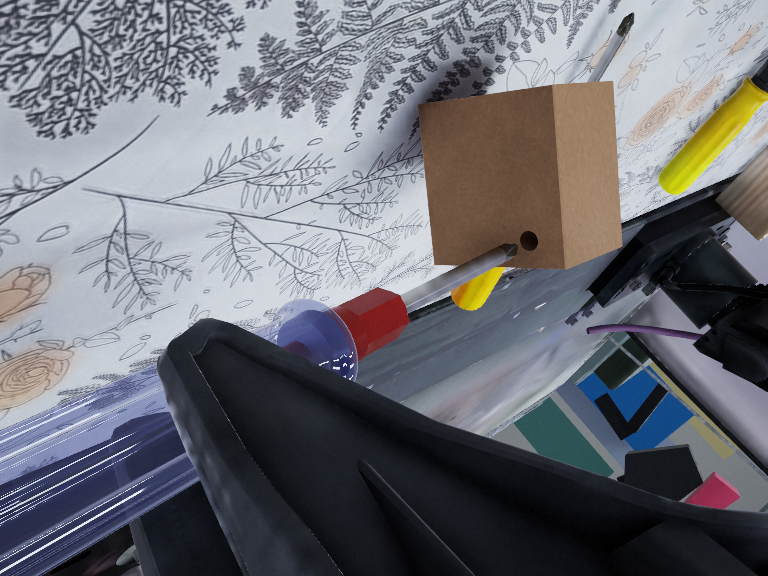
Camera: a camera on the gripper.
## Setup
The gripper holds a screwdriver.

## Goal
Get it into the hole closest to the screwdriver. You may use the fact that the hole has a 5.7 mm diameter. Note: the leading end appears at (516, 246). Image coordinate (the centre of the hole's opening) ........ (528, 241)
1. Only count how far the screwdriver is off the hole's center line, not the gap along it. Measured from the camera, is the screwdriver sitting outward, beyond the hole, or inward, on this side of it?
Outward

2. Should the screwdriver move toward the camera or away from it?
toward

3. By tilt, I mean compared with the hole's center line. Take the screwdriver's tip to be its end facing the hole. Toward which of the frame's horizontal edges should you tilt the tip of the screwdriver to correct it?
Toward the bottom edge

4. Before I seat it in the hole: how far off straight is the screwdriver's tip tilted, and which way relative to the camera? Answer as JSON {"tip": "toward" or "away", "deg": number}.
{"tip": "away", "deg": 2}

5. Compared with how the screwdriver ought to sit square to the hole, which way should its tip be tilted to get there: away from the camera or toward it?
Toward it

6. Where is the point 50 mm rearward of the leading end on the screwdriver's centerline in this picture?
(410, 300)

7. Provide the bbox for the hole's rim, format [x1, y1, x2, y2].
[520, 230, 538, 251]

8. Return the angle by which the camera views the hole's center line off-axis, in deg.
33°

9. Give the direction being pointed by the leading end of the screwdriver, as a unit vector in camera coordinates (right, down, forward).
[0.61, -0.29, 0.74]

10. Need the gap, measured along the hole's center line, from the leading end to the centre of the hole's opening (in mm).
3.8 mm

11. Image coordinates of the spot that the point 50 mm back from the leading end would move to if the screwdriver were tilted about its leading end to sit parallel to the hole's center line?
(397, 286)
